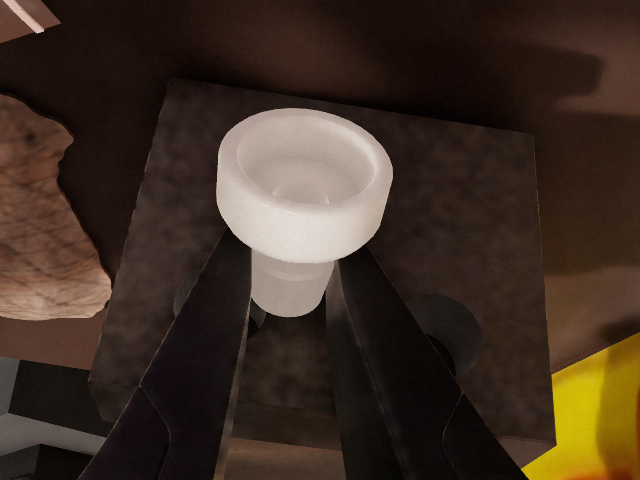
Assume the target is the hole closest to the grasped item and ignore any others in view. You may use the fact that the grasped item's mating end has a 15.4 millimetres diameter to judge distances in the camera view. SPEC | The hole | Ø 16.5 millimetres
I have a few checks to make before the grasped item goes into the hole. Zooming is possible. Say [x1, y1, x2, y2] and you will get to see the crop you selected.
[60, 100, 440, 480]
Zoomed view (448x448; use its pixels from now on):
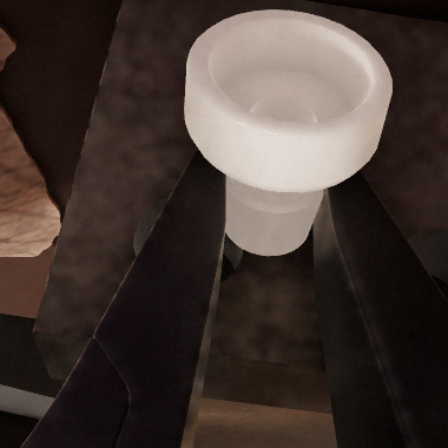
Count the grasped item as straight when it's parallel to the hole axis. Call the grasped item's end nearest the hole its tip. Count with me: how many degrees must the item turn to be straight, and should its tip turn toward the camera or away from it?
16 degrees, away from the camera.
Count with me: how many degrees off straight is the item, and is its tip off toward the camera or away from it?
16 degrees, toward the camera.
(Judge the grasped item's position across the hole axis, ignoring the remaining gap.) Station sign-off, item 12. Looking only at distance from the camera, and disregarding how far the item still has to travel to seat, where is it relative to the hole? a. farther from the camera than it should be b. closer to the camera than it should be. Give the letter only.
b
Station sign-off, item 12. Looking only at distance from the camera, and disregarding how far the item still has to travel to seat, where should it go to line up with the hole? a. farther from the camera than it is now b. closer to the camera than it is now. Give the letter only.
a
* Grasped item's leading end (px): (266, 225)
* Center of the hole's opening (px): (189, 241)
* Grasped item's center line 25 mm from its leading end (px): (288, 87)
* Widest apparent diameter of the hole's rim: 111 px
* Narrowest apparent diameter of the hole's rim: 99 px
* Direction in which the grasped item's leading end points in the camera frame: [-0.14, 0.72, 0.68]
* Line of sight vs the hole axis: 25 degrees
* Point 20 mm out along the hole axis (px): (191, 175)
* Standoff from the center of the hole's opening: 10.5 mm
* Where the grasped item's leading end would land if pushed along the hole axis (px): (259, 256)
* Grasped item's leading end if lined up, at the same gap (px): (190, 208)
